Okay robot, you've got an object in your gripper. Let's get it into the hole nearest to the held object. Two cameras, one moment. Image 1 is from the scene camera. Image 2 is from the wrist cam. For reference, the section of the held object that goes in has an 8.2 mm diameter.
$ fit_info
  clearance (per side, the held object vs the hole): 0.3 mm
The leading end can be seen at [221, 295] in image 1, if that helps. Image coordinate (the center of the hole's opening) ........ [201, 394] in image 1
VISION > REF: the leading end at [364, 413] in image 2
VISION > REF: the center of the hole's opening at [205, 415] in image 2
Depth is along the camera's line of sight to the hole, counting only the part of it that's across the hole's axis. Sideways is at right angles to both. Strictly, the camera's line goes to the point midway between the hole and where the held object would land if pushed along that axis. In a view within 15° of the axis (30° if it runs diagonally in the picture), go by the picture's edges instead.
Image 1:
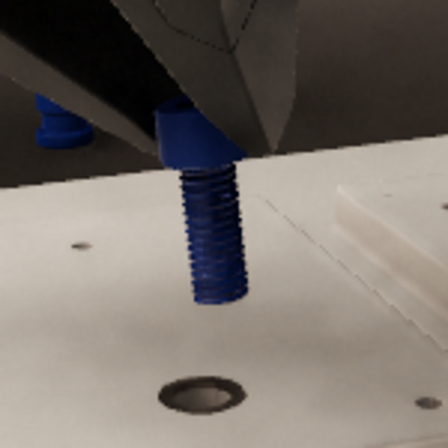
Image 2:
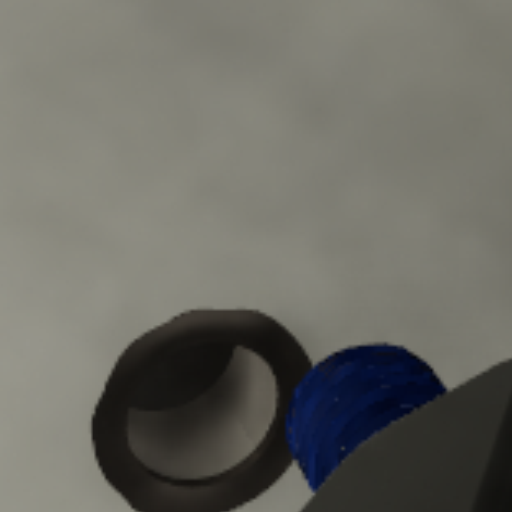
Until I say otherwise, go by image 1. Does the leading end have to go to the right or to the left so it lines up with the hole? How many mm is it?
3.1 mm left
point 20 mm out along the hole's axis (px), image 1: [198, 263]

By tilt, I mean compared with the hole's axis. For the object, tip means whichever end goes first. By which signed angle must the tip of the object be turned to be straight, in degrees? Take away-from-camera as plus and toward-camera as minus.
+2.9°

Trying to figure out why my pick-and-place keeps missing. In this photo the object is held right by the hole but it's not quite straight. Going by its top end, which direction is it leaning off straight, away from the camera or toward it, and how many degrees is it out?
Away from the camera, 2.9°
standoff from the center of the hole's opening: 12.5 mm
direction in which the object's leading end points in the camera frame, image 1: [0.13, 0.94, 0.32]

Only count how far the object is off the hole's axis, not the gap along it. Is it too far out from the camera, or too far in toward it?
Too far out from the camera, 6.8 mm.

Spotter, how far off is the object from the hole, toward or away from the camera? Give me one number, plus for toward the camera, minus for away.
-6.8 mm
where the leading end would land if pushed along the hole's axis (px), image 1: [222, 375]
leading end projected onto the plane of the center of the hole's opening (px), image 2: [292, 312]
